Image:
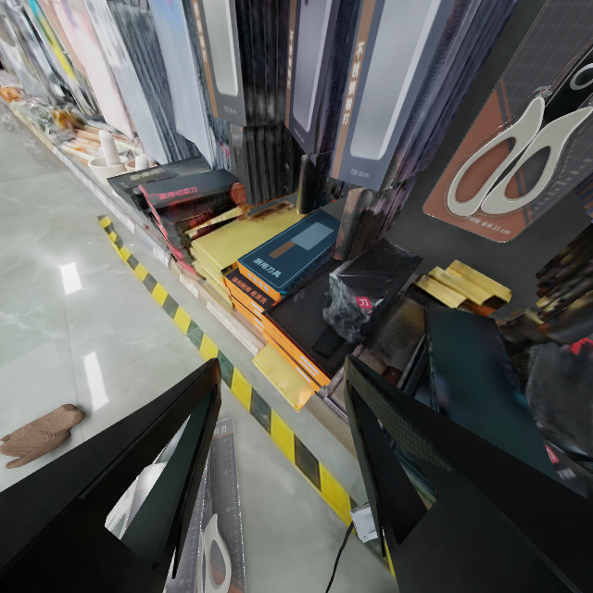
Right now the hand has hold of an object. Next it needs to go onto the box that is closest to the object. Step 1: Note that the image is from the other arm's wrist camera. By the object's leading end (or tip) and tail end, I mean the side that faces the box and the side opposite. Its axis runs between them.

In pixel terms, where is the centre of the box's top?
(460, 391)
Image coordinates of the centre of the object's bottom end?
(468, 389)
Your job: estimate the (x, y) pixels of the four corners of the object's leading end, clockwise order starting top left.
(422, 307), (486, 325), (575, 580), (436, 507)
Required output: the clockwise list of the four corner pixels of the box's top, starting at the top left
(449, 312), (512, 349), (481, 545), (385, 453)
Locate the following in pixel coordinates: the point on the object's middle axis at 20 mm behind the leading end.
(478, 385)
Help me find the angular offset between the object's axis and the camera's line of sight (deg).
43°
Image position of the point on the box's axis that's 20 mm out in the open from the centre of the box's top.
(470, 389)
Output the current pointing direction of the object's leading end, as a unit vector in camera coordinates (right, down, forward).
[-0.01, 0.69, 0.73]
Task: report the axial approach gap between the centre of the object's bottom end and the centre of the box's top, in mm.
18.1 mm
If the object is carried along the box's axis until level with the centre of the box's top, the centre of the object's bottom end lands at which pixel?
(459, 392)
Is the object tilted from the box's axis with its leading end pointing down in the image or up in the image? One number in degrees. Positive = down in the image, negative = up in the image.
7
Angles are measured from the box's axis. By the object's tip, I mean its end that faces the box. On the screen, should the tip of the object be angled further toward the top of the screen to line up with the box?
Yes
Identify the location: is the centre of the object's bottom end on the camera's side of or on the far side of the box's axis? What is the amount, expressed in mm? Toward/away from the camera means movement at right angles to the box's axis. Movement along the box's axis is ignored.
Camera's side, 1.7 mm
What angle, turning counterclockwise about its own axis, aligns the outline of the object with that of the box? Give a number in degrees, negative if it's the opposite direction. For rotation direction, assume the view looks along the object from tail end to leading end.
-19
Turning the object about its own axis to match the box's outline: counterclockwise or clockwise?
Clockwise
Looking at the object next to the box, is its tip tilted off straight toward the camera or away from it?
Its tip is tilted off away from the camera.
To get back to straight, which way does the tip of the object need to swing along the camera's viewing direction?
Toward the camera
